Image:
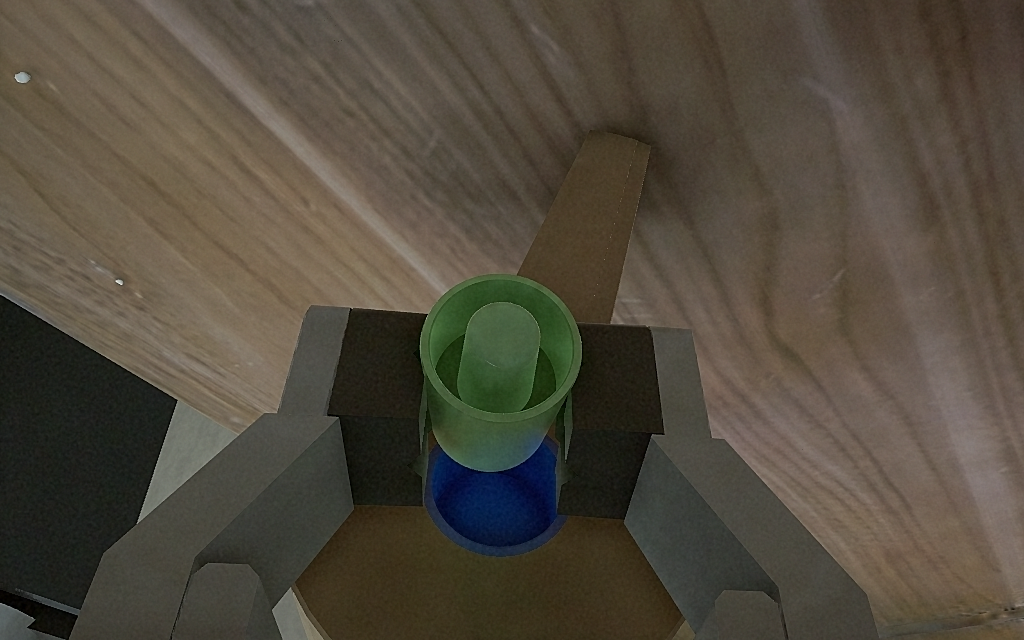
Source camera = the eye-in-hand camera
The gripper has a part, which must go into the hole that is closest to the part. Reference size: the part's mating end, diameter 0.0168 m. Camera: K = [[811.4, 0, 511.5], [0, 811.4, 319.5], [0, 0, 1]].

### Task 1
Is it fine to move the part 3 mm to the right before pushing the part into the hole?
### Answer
Not yet. Swing the part's tail end 13° away from the viewer, pivoting on its leading end. Then make that move, and push it straight in.
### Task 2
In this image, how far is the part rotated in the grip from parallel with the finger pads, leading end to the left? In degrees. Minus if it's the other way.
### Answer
2
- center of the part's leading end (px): [489, 414]
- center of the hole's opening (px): [498, 482]
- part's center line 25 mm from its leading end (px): [502, 340]
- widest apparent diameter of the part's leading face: 119 px
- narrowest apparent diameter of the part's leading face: 113 px
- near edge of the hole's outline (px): [488, 545]
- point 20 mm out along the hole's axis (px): [511, 413]
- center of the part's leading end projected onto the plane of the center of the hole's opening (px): [480, 479]
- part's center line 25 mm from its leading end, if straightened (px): [506, 294]
